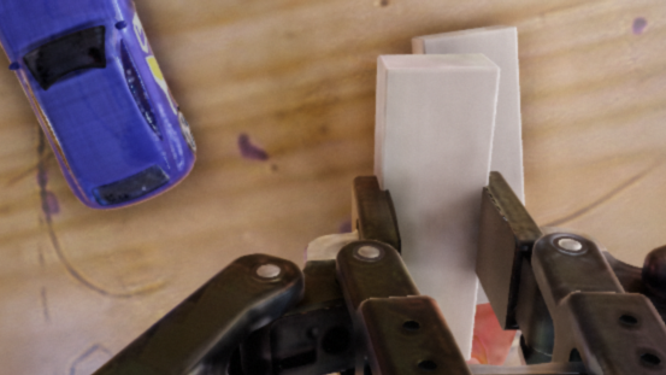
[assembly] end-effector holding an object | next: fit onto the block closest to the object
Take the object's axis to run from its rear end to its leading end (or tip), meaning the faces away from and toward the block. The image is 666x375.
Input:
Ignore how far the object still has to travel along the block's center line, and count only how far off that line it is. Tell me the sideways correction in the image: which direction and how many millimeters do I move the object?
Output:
Right, 18.4 mm
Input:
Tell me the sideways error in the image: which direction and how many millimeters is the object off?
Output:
Left, 18.4 mm
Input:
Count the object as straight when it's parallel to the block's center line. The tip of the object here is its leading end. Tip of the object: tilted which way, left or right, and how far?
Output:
2° to the right
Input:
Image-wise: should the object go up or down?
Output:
Up
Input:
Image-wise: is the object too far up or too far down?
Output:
Too far down
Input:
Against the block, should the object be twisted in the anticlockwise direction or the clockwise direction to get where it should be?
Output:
anticlockwise
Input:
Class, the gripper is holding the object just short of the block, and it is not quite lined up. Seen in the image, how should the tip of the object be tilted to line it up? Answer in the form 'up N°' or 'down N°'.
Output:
down 8°
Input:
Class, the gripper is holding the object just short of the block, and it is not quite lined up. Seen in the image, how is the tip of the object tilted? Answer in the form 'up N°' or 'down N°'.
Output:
up 8°
